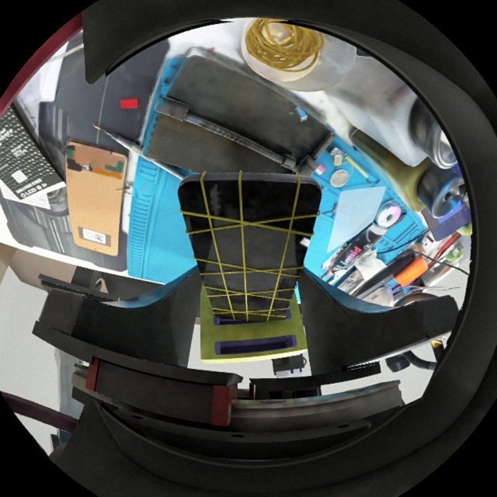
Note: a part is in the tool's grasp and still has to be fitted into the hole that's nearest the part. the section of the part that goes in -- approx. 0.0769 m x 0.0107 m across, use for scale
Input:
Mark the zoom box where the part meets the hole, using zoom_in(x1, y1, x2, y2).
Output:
zoom_in(130, 80, 400, 350)
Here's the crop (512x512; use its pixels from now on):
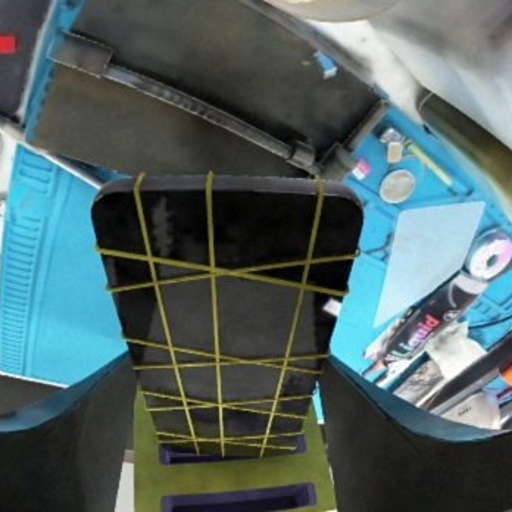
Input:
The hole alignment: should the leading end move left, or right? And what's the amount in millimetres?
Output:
Right, 3.4 mm
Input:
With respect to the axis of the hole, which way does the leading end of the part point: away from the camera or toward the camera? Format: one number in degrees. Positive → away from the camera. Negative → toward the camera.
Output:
-2
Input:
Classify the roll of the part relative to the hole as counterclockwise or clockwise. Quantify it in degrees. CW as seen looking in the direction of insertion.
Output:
Clockwise, 9 degrees
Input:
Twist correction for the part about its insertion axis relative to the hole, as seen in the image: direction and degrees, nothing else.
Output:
counterclockwise 9°
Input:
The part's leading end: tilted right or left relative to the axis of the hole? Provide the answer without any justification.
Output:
Right
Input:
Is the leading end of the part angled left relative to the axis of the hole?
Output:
No
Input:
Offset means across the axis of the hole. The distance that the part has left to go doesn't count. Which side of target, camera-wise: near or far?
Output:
Near.
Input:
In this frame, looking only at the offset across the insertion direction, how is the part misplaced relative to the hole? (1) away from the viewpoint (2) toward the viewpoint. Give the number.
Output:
2
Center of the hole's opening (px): [233, 448]
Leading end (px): [227, 449]
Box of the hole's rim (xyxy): [165, 432, 300, 463]
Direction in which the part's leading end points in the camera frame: [0.01, 0.68, 0.73]
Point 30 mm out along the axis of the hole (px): [239, 429]
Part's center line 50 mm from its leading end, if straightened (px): [235, 414]
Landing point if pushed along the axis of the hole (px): [227, 451]
